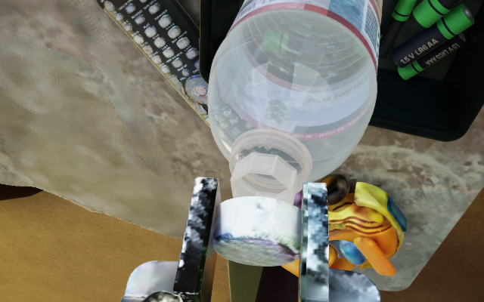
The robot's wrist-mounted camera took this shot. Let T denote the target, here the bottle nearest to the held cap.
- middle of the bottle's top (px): (261, 192)
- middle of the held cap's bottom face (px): (260, 216)
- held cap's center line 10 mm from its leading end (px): (257, 249)
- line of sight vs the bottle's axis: 50.9°
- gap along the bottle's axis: 0.0143 m
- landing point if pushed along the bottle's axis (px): (270, 180)
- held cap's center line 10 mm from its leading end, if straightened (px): (252, 244)
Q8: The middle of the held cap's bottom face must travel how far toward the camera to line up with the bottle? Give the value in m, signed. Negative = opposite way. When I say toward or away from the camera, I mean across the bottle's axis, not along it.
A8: -0.0068
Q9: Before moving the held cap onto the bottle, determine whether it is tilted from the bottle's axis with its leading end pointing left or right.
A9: left
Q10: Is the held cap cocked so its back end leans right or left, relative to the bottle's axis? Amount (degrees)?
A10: 9.9° right
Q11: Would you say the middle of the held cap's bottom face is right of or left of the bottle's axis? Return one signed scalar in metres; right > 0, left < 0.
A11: 0.0015
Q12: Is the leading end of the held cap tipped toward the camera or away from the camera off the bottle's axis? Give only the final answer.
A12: toward
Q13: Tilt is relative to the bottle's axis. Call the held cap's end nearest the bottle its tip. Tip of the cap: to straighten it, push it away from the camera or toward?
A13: Away
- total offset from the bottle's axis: 0.0069 m
